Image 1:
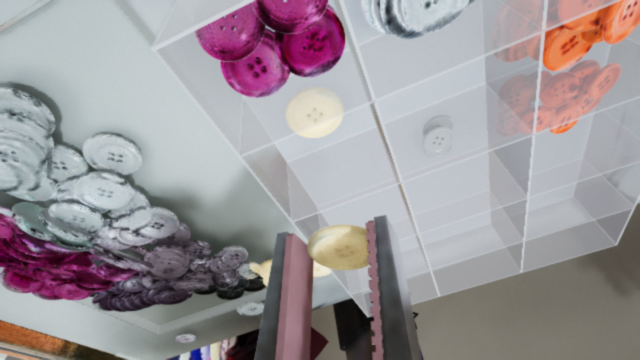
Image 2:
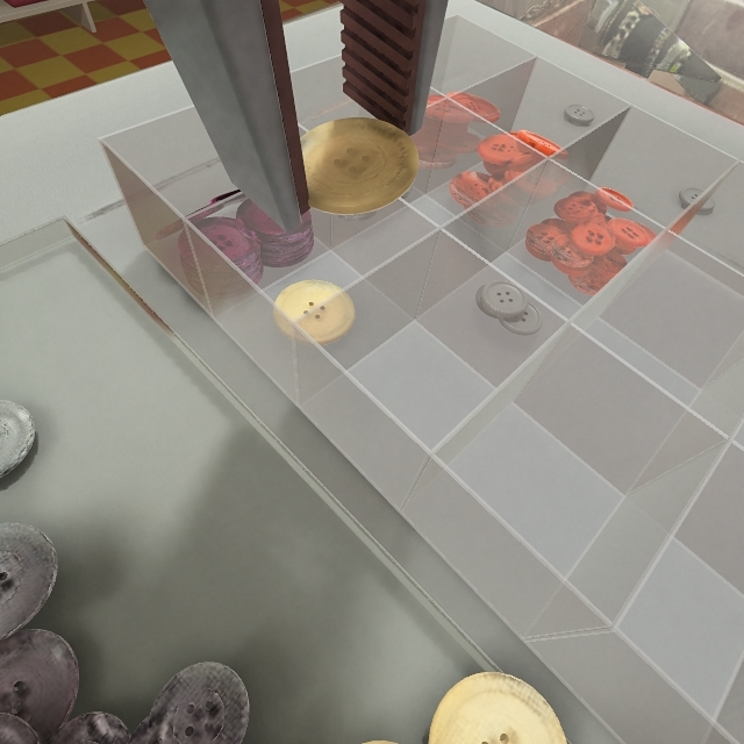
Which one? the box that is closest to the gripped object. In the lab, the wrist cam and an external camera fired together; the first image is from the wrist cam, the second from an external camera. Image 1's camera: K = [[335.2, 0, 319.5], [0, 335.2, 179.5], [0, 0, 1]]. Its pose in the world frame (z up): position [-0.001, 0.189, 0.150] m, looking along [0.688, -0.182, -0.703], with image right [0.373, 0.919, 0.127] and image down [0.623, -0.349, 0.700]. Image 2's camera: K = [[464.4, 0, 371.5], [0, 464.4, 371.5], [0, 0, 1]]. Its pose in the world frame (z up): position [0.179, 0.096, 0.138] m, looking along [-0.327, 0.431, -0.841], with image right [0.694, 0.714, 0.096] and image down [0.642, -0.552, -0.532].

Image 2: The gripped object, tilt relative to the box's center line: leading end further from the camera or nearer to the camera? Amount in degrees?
further, 4°

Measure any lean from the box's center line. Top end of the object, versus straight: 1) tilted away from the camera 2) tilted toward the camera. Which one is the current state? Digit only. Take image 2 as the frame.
2

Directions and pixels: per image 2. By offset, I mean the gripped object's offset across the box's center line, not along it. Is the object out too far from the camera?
No

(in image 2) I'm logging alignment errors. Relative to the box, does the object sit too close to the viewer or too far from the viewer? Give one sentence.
It sits too close to the viewer.

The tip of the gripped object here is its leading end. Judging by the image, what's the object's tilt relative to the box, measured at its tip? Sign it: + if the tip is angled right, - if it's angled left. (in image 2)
9°

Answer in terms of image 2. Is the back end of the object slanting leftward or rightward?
It slants leftward.

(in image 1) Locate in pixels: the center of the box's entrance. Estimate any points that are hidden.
[327, 170]

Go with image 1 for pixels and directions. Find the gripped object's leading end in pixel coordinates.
[344, 245]

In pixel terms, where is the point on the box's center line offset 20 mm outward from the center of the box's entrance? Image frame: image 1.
[334, 205]

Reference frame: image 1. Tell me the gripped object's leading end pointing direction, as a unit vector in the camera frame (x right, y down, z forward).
[0.05, -0.71, 0.70]

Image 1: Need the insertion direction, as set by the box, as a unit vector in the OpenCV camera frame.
[-0.13, -0.70, 0.70]

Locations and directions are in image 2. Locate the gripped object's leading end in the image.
[352, 169]

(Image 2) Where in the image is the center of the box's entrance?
[316, 223]

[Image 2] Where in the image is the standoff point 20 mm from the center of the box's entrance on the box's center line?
[315, 160]

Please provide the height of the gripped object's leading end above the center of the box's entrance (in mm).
27.6 mm

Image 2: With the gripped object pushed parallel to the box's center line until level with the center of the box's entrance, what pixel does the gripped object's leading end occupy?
[346, 259]

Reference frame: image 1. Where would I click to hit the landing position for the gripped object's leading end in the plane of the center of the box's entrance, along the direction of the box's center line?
[333, 195]
